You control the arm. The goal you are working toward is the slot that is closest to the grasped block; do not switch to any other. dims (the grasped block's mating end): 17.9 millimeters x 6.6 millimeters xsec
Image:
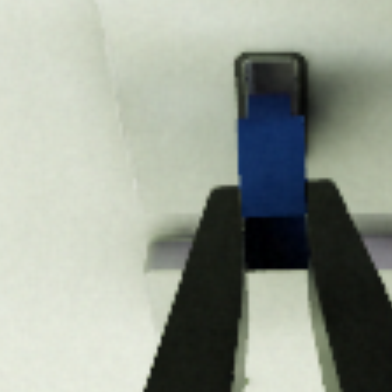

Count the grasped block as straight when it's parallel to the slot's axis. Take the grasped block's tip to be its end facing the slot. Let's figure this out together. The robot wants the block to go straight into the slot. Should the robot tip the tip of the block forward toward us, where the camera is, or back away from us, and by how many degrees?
Forward toward us, 10 degrees.
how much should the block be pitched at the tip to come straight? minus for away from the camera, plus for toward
+10°
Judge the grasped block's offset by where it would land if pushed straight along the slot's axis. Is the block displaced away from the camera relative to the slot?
Yes
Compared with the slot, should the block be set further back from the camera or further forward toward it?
Further forward
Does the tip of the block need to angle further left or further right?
Further right
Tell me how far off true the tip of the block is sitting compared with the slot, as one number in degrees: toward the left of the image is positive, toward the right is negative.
3°
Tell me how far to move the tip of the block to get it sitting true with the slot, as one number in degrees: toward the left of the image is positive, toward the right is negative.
-3°
